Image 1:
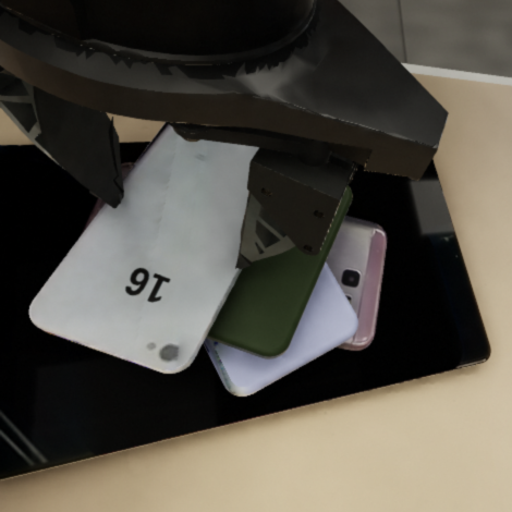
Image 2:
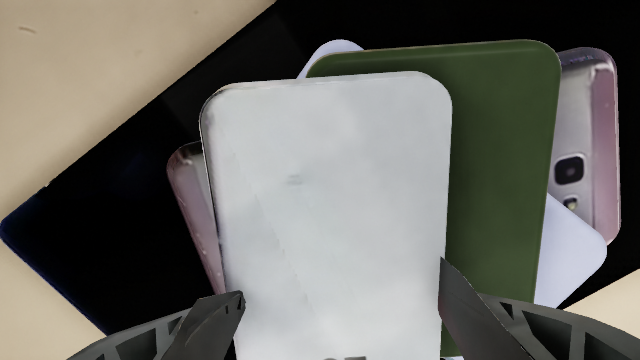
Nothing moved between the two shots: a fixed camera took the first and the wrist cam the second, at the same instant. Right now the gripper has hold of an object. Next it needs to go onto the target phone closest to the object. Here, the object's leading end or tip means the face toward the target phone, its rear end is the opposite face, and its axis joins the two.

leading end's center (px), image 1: [182, 232]
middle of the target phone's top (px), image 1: [257, 237]
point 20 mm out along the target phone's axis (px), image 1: [258, 218]
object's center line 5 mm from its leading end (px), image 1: [181, 227]
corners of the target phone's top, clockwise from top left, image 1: [236, 132], [357, 185], [281, 360], [127, 304]
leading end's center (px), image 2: [333, 275]
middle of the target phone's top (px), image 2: [430, 226]
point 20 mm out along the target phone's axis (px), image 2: [450, 263]
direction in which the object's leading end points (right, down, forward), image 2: [-0.02, -0.37, 0.93]
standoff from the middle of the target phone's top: 3.0 mm
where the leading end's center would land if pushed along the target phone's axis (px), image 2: [333, 269]
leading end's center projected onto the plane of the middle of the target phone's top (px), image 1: [183, 234]
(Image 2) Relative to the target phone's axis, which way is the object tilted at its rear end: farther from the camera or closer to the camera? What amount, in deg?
farther, 1 degree
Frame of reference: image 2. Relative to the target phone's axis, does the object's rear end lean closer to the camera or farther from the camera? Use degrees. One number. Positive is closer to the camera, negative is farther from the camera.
-1
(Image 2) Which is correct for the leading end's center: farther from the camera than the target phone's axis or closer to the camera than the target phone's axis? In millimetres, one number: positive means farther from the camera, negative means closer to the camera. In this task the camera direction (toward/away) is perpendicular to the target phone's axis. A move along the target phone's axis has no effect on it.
5.6
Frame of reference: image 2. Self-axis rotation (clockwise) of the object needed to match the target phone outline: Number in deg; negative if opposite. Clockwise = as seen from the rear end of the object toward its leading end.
0
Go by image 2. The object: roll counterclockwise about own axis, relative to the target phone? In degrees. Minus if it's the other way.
0
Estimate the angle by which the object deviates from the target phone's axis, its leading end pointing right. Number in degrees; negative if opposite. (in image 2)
0
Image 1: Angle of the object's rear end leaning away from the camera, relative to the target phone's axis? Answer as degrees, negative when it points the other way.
-1
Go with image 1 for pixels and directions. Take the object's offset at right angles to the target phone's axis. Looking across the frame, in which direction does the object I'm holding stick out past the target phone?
To the left.
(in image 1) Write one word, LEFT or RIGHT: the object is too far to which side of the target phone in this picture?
LEFT
